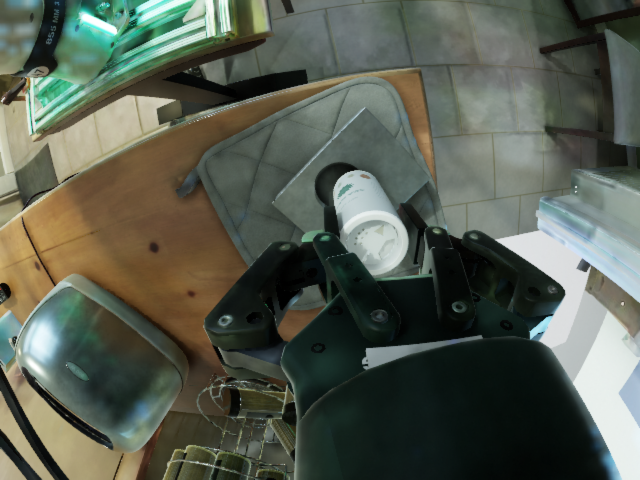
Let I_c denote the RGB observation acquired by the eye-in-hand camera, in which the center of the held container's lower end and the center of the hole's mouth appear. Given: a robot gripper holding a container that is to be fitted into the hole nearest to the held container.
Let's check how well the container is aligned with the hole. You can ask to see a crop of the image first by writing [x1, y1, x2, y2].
[310, 130, 460, 280]
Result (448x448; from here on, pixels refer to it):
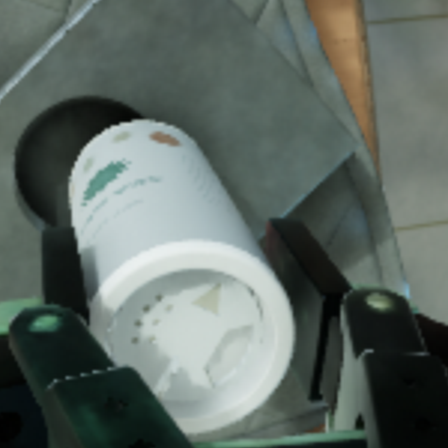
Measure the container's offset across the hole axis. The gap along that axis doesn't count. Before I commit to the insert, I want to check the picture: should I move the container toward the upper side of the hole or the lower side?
Move it toward the upper side in the picture.
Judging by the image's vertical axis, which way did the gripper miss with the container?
Down
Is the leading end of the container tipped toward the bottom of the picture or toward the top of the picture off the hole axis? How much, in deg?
up, 5°
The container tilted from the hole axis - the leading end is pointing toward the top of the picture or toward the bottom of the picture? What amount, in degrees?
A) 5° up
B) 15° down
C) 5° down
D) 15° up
A
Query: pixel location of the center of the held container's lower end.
(141, 189)
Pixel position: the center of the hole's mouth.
(89, 174)
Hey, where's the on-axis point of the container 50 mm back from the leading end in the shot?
(164, 262)
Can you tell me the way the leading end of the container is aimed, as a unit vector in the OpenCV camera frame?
[0.02, -0.49, 0.87]
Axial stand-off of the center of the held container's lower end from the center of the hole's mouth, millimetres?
Can't tell exactly when looking along the axis: probably 0 to 17 mm. A look from the side would settle it.
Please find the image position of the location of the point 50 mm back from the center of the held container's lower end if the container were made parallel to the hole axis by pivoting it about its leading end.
(161, 243)
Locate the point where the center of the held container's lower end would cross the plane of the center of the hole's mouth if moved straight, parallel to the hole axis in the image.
(140, 186)
